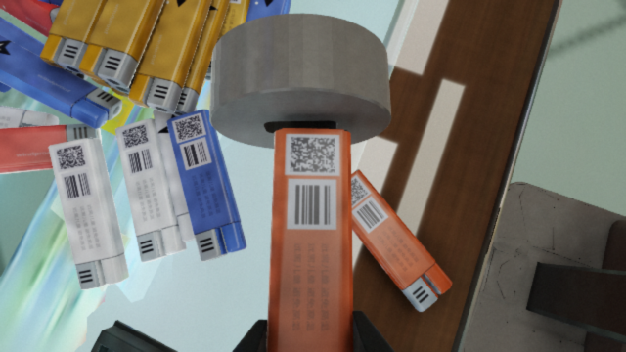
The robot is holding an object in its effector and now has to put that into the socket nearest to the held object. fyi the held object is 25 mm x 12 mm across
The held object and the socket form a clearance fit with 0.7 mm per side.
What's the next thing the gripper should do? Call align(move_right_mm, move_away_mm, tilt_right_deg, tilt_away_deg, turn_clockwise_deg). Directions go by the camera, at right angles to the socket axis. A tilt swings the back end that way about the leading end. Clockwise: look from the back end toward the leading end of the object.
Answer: align(-3.9, 8.5, 1, 2, -3)
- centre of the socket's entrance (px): [301, 127]
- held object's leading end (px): [312, 134]
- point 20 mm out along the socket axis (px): [301, 181]
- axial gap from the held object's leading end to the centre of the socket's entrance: 5.4 mm
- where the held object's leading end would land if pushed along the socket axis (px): [312, 119]
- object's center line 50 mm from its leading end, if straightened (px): [314, 290]
